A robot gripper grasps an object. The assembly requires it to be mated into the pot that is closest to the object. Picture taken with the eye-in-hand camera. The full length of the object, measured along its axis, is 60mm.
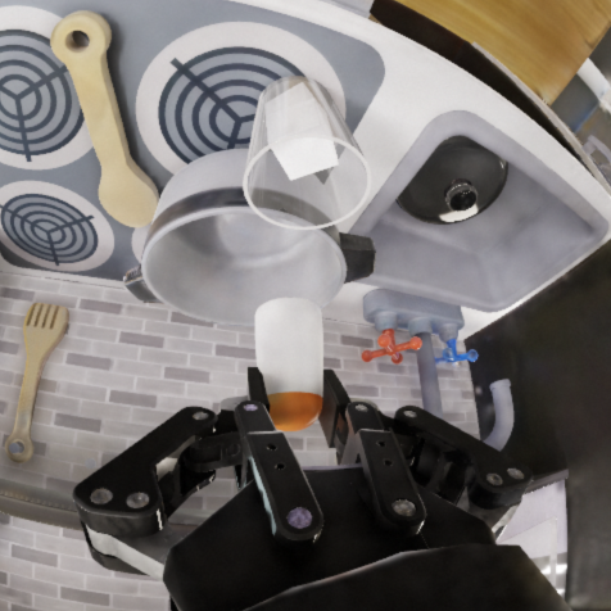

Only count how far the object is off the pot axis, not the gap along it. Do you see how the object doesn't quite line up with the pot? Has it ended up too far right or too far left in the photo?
It's ended up too far right.

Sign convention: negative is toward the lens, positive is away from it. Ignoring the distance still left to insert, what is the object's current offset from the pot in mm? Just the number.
-19.5
